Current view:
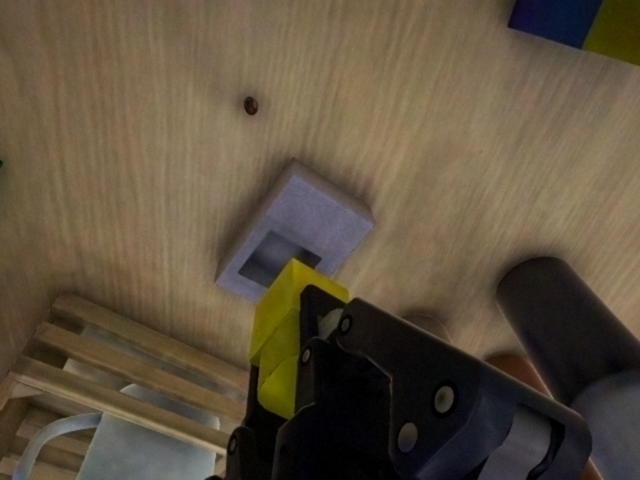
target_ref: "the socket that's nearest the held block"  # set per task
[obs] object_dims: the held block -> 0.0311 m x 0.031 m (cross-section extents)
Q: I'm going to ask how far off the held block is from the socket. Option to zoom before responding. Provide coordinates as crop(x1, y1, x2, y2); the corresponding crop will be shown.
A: crop(180, 150, 430, 400)
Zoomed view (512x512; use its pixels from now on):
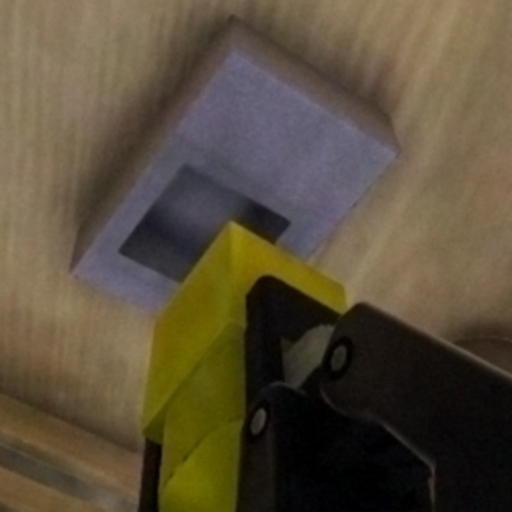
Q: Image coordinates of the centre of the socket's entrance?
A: (204, 237)
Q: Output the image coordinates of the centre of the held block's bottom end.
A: (249, 304)
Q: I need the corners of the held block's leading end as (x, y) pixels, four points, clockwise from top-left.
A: (230, 219), (345, 287), (266, 382), (153, 321)
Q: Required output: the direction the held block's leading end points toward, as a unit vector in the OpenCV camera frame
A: [-0.06, -0.43, 0.90]
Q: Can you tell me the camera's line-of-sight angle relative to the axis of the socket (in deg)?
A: 36
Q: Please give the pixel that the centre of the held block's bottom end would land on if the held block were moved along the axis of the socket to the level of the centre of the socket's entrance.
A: (245, 221)
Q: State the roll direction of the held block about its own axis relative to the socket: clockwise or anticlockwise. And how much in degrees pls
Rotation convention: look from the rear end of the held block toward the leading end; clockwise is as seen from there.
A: 0 degrees
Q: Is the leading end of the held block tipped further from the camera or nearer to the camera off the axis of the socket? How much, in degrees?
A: 7 degrees further
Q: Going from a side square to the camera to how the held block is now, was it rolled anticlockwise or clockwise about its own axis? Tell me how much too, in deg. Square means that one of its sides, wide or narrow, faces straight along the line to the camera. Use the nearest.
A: 36 degrees clockwise
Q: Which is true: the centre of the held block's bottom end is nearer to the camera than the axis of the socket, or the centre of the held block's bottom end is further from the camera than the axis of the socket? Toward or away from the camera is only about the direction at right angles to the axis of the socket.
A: nearer
